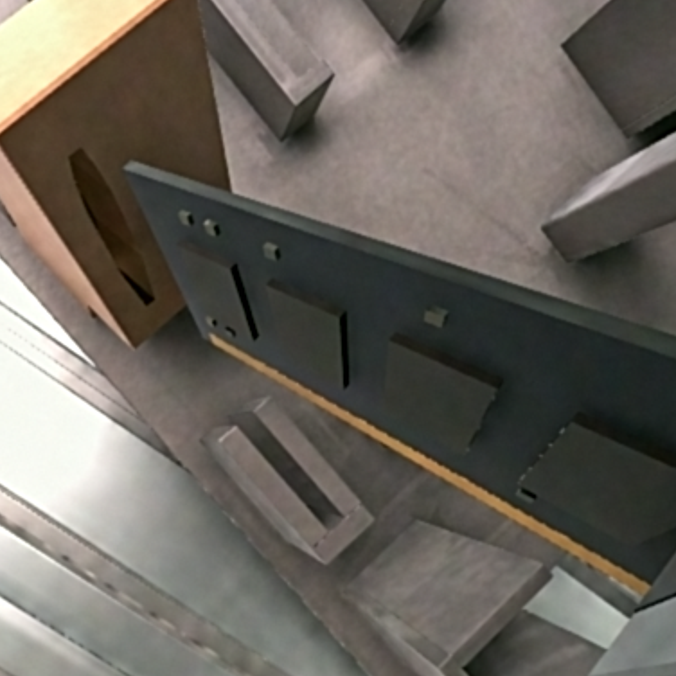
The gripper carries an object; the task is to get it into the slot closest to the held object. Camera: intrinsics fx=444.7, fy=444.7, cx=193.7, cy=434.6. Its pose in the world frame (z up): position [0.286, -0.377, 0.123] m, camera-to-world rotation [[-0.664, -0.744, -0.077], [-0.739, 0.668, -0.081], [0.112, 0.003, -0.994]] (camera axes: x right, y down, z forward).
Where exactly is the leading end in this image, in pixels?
(174, 267)
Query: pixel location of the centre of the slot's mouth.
(120, 242)
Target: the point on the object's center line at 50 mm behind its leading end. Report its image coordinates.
(579, 460)
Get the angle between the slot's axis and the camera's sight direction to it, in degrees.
43.0°
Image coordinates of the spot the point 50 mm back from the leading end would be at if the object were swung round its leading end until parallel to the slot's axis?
(505, 532)
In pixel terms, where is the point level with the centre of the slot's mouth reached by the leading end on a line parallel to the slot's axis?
(112, 217)
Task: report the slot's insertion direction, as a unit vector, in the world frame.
[0.87, 0.00, -0.49]
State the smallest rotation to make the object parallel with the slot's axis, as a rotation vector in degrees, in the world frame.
[-3, -8, -6]
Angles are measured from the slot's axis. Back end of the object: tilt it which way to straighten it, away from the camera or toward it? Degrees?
Away from the camera, 4.9°
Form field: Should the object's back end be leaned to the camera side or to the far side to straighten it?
The back end should be leaned 4.9° to the far side.
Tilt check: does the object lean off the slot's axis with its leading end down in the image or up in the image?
down
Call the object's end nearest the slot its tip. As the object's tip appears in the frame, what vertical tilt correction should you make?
Tip tilted up
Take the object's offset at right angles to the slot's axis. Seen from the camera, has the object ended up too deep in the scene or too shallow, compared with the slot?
Too shallow
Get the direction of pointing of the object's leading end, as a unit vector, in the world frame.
[0.79, 0.12, -0.60]
